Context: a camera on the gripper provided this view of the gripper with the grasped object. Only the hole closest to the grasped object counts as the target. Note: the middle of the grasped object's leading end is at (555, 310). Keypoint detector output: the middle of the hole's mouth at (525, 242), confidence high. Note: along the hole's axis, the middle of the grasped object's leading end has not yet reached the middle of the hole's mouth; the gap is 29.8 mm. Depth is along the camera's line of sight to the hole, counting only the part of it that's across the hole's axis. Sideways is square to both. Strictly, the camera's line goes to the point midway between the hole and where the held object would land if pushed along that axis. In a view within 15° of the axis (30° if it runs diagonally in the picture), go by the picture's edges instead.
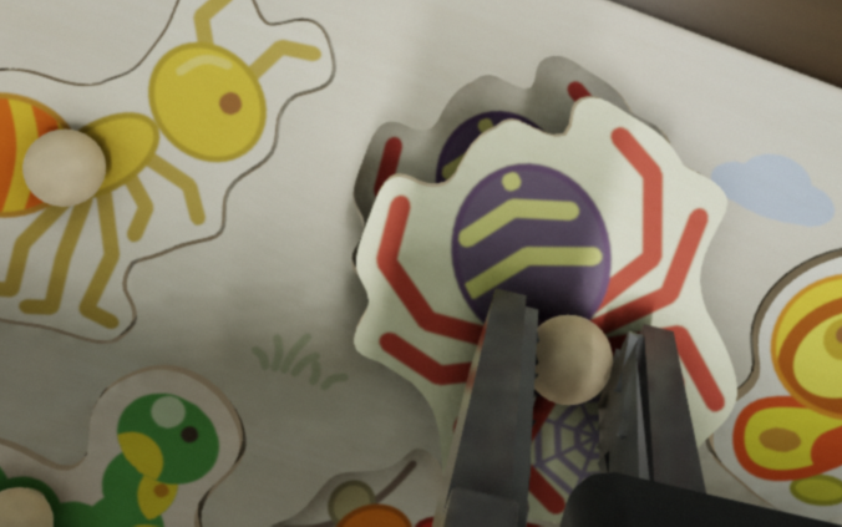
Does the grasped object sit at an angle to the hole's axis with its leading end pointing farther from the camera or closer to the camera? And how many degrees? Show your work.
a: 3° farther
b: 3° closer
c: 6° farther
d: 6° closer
If it were straight, the grasped object would be seen about 20° from end-on
It's seen about 17° from end-on
Its back end leans 20 - 17 = 3° closer to the camera, so its leading end points farther from the camera
Answer: a
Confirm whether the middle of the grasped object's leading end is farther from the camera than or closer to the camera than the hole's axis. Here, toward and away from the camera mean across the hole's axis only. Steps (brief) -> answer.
Leading end at (555, 310), hole at (525, 242)
Gap along the axis ≈ 29.8 mm
Pushed straight in, it lands at (534, 257)
Its miss has a component of 16.8 px farther from the camera
Scale that way ≈ 5.4 px/mm
Offset = 16.8 / 5.4 = 3.1 mm
Answer: farther
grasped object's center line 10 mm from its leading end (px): (563, 329)
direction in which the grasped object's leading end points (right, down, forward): [-0.06, -0.11, 0.99]
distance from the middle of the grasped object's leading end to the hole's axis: 3.1 mm
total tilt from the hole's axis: 3°
